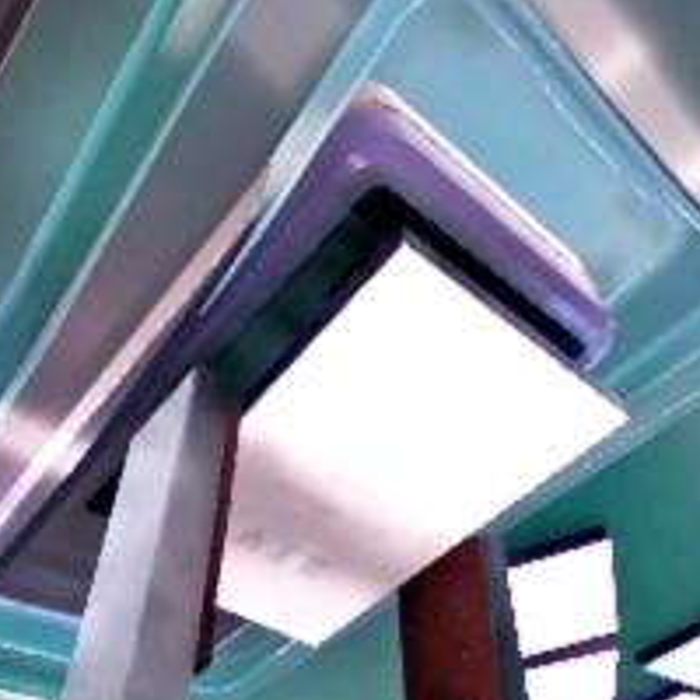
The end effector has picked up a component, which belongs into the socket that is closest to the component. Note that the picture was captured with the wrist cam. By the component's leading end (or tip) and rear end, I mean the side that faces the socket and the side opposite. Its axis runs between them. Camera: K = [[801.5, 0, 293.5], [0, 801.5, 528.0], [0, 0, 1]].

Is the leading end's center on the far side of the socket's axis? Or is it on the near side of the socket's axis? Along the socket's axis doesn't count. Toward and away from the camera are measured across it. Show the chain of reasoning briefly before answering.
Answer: Leading end at (346,473), socket at (320,432)
Gap along the axis ≈ 6.8 mm
Pushed straight in, it lands at (339,440)
Its miss has a component of 11.8 px to the far side
Scale that way ≈ 4.44 px/mm
Offset = 11.8 / 4.44 = 2.7 mm
Final answer: far side

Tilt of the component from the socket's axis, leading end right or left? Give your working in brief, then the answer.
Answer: Leading end at (346,473)
10 mm back along its center line: (351,523)
If it were straight, that would be at (358,526)
The difference has a component of 5.7 px left
At about 7.1 px/mm, that's 5.7 / 7.1 = 0.8 mm
Its rear end leans asin(0.8 / 10) = 5° that way, so its leading end points right
Final answer: right

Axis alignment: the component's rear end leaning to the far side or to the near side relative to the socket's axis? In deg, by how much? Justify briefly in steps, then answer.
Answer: Leading end at (346,473)
10 mm back along its center line: (351,523)
If it were straight, that would be at (358,526)
The difference has a component of 4.4 px to the near side
At about 4.16 px/mm, that's 4.4 / 4.16 = 1.1 mm
Its rear end leans asin(1.1 / 10) = 6° that way, so its leading end points to the far side
Final answer: 6° to the near side
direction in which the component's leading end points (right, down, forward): [-0.03, -0.74, 0.67]
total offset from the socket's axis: 3.7 mm
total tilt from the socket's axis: 8°
